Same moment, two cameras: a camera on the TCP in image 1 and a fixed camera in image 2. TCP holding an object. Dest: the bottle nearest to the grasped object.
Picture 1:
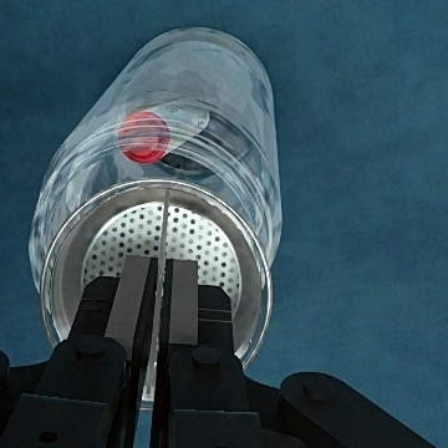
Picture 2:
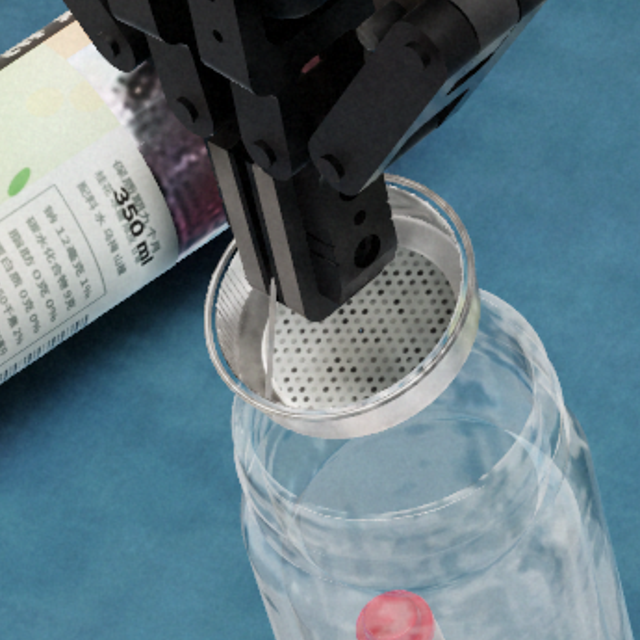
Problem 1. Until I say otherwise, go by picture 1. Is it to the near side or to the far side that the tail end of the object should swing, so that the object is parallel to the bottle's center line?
far side
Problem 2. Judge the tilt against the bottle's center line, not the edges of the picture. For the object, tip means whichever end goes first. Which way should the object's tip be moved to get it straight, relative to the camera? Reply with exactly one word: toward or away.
toward
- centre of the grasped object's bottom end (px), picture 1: (161, 283)
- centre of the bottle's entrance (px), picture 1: (148, 255)
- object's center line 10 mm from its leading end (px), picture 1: (157, 291)
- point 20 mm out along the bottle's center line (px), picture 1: (138, 287)
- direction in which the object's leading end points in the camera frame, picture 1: [0.01, 0.03, 1.00]
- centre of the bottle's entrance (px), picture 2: (389, 396)
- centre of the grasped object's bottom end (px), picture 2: (362, 332)
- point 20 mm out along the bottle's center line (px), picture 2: (369, 324)
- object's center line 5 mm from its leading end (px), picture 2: (353, 318)
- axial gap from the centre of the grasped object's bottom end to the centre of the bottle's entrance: 13.7 mm
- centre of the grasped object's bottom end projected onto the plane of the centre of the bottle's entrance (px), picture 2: (375, 381)
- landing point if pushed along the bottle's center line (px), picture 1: (166, 261)
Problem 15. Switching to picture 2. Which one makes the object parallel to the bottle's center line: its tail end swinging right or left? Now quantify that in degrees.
10° right
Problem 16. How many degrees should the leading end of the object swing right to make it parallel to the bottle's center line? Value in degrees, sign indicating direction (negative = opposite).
-10
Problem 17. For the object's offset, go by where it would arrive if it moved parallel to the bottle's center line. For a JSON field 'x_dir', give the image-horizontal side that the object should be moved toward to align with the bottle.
right
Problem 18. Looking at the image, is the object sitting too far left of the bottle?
Yes
